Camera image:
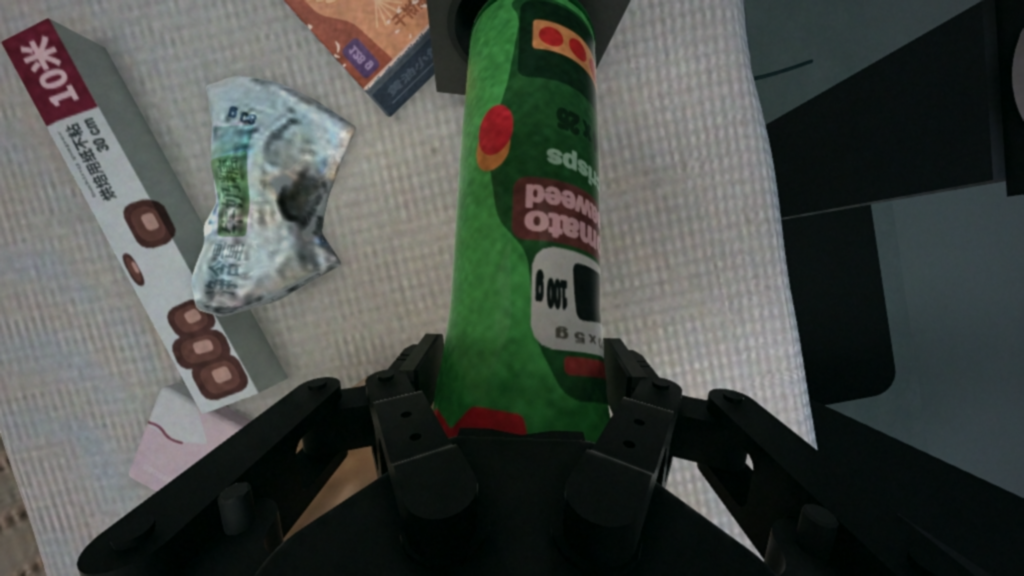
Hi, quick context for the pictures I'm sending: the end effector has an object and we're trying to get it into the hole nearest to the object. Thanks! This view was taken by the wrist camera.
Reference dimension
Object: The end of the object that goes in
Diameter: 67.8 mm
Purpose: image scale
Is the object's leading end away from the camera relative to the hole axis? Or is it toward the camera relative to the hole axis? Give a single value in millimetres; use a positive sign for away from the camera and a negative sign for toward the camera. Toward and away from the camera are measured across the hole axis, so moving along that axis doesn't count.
-4

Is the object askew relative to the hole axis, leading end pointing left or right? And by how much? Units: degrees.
Right, 1°

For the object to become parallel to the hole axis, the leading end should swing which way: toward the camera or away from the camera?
Toward

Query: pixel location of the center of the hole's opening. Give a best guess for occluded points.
[515, 34]

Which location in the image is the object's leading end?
[532, 48]

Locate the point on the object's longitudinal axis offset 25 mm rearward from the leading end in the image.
[530, 85]

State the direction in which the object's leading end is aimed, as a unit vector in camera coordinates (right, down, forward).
[0.04, -0.96, 0.28]

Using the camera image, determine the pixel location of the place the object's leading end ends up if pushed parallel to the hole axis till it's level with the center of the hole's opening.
[532, 28]
